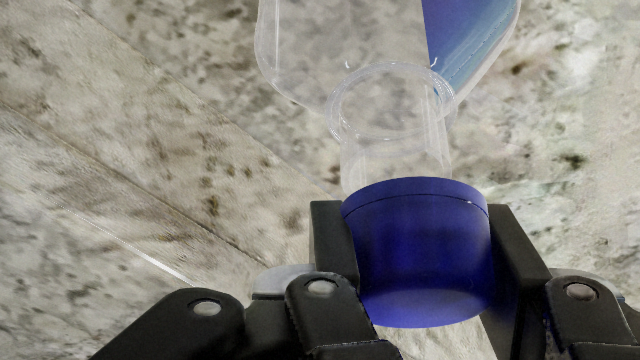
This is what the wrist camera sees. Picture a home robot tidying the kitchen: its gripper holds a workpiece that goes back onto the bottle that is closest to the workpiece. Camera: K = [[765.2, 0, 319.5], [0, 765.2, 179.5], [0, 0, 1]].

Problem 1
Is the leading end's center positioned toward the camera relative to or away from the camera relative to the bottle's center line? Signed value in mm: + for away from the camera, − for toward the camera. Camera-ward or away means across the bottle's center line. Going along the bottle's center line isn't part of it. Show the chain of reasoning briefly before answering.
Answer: Leading end at (412, 210), bottle at (396, 178)
Gap along the axis ≈ 12.4 mm
Pushed straight on, it lands at (407, 166)
Its miss has a component of 10.9 px toward the camera
Scale that way ≈ 2.89 px/mm
Offset = 10.9 / 2.89 = 3.8 mm
Final answer: -3.8

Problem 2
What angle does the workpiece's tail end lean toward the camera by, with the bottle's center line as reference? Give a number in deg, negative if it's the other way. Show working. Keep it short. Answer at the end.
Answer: If it were straight, the workpiece would be seen about 52° from end-on
It's seen about 64° from end-on
Its tail end leans 64 - 52 = 12° away from the camera, so its leading end points toward the camera
Final answer: -12

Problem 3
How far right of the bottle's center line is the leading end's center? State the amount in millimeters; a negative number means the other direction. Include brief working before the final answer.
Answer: Leading end at (412, 210), bottle at (396, 178)
Gap along the axis ≈ 12.4 mm
Pushed straight on, it lands at (407, 166)
Its miss has a component of 12.8 px right
Scale that way ≈ 4.47 px/mm
Offset = 12.8 / 4.47 = 2.9 mm
Final answer: 2.9
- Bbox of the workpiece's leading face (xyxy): [338, 175, 486, 239]
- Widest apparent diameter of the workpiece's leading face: 148 px
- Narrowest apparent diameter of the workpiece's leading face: 64 px
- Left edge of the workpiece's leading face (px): (339, 215)
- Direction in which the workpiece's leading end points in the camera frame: [-0.01, -0.88, 0.47]
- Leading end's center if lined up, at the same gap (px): (399, 222)
